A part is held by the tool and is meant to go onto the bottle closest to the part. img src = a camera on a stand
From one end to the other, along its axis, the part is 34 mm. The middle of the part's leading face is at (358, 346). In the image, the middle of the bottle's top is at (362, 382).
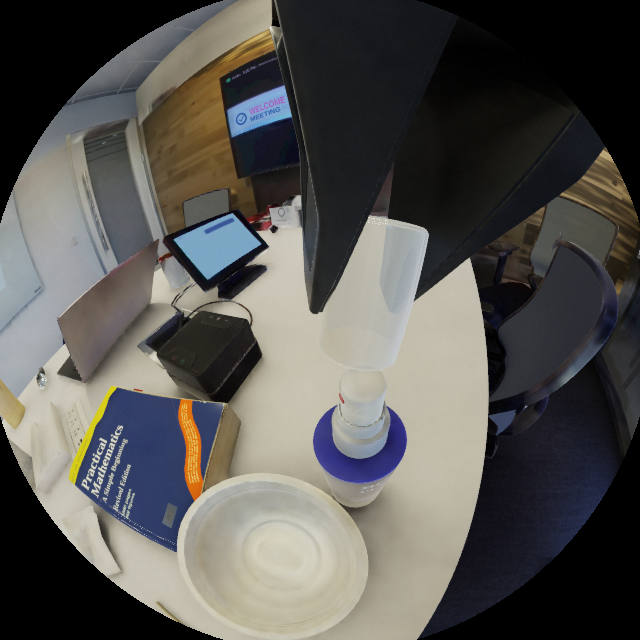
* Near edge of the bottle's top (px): (362, 403)
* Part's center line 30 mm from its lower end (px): (380, 235)
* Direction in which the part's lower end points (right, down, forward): [-0.12, 0.89, 0.43]
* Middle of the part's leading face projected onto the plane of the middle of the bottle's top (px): (357, 392)
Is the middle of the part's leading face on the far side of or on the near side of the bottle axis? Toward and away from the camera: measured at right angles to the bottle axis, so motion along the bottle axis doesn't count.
Near side
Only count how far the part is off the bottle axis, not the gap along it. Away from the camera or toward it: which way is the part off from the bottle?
toward
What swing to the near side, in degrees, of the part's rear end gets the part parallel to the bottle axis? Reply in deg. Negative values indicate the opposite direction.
13
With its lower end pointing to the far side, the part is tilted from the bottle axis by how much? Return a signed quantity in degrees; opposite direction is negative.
-13
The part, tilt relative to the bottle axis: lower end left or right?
Left
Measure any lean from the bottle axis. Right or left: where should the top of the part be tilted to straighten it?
left
